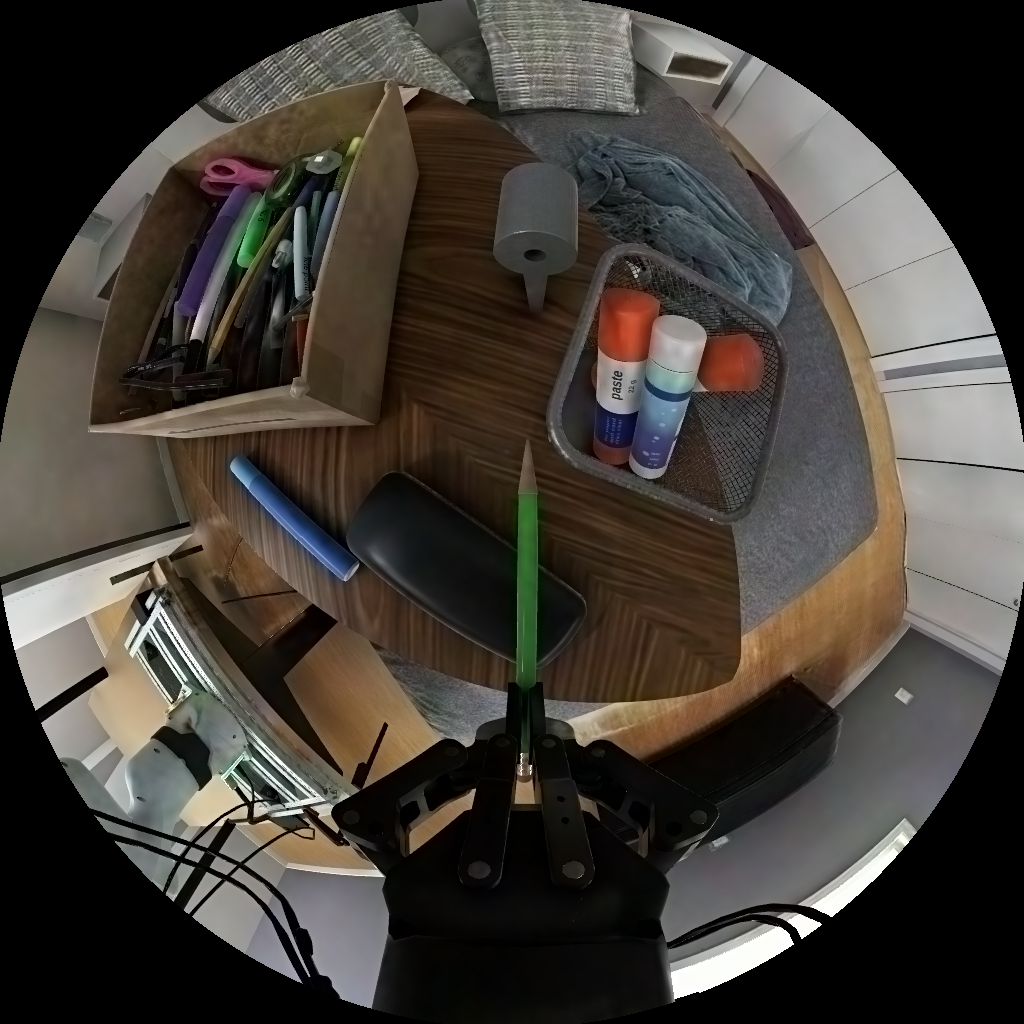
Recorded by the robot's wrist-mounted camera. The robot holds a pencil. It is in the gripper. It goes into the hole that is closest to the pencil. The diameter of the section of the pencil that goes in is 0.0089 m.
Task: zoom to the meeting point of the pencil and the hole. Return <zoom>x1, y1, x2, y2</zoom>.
<zoom>420, 110, 820, 510</zoom>
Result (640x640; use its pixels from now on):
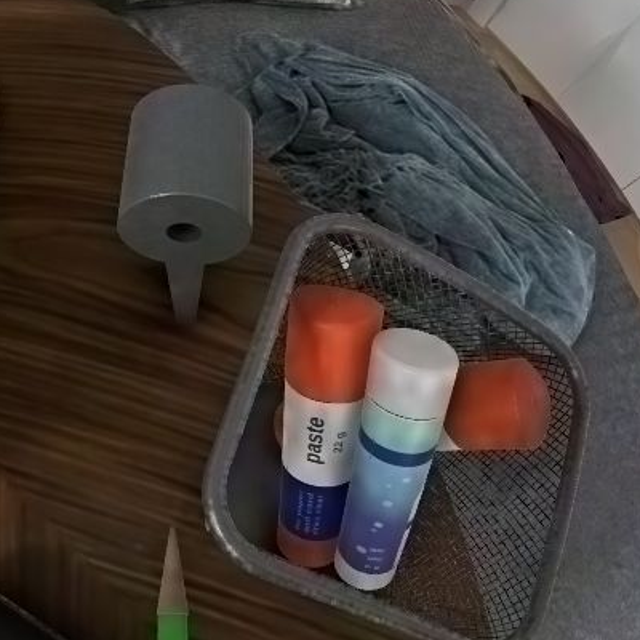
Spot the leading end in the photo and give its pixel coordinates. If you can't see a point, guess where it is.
(172, 527)
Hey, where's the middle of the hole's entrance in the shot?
(184, 232)
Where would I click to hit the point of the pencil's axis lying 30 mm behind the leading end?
(172, 632)
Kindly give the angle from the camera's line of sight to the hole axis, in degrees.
55°
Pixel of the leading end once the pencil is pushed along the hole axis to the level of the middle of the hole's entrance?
(191, 240)
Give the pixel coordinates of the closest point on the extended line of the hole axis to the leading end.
(163, 524)
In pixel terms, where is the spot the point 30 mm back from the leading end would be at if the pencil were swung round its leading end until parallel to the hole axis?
(164, 631)
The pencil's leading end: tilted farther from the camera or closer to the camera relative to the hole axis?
Farther
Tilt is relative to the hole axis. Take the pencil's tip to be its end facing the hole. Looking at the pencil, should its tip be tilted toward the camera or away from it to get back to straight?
toward
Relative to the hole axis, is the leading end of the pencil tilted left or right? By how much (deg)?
Left, 4°
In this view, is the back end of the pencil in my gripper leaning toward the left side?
No
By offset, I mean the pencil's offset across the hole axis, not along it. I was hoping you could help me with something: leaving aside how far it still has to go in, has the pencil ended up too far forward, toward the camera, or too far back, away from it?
back
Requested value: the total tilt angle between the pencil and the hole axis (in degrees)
8°
